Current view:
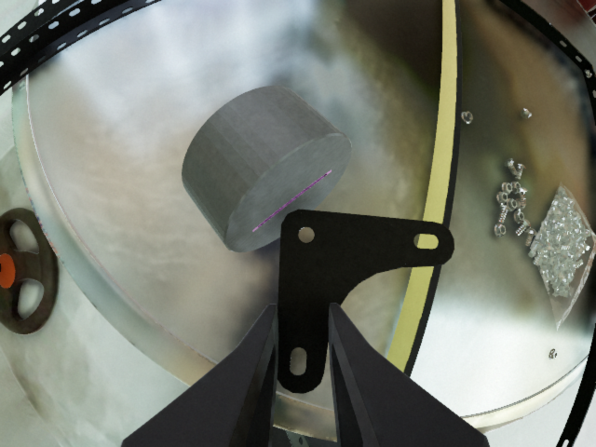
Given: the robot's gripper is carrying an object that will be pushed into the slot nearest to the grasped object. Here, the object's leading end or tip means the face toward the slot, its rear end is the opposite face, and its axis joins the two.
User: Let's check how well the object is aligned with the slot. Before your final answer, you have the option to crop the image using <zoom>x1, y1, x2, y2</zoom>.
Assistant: <zoom>180, 150, 400, 370</zoom>
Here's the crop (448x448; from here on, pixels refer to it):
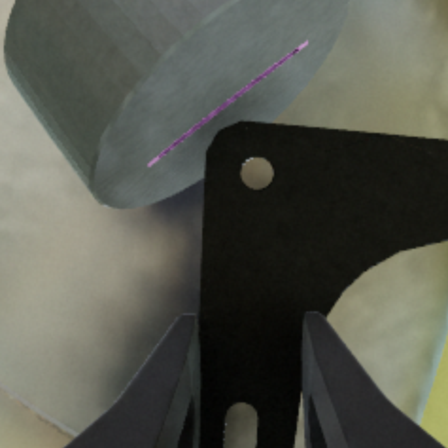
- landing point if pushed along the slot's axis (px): [209, 119]
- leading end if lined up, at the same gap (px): [240, 110]
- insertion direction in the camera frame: [-0.64, -0.72, 0.28]
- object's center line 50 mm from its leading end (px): [388, 319]
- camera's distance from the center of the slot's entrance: 12.1 cm
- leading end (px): [218, 130]
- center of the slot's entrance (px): [230, 100]
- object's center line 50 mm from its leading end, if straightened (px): [389, 324]
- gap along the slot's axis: 3 mm
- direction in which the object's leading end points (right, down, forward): [-0.66, -0.73, 0.17]

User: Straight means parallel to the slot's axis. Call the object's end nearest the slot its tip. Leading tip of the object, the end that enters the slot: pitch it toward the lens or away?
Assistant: Away

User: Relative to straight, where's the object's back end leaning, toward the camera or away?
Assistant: It's leaning away from the camera.
